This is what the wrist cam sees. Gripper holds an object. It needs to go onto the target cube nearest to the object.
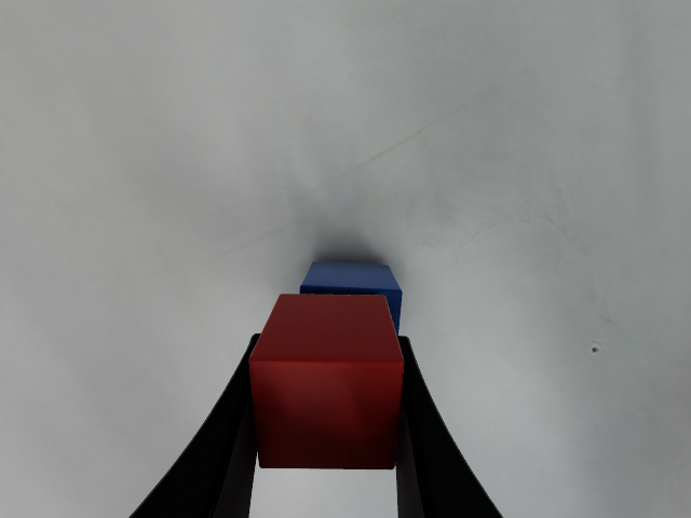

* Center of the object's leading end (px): [332, 337]
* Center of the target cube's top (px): [348, 335]
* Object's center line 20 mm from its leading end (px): [330, 364]
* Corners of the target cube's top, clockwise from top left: [299, 285], [403, 290], [394, 382], [297, 377]
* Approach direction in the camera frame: [0.01, -0.23, 0.97]
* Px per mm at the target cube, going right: 2.1
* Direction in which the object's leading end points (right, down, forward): [0.00, -0.31, 0.95]
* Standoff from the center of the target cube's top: 3.5 mm
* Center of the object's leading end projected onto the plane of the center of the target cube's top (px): [332, 334]
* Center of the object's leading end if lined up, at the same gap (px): [348, 339]
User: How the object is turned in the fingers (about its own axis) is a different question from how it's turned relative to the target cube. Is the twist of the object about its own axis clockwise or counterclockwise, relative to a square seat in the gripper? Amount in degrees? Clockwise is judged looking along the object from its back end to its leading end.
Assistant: 1° counterclockwise
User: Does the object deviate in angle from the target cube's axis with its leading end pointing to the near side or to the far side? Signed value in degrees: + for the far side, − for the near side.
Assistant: -5
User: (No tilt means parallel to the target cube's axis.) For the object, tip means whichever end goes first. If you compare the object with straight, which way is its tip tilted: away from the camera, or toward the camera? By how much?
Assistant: Toward the camera, 5 degrees
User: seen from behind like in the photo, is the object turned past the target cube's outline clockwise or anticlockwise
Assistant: anticlockwise
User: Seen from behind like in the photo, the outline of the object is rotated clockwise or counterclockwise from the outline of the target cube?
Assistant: counterclockwise
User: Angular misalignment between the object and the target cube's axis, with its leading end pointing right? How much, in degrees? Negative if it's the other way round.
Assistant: -1
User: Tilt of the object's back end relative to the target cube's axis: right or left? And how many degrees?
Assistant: 1° right
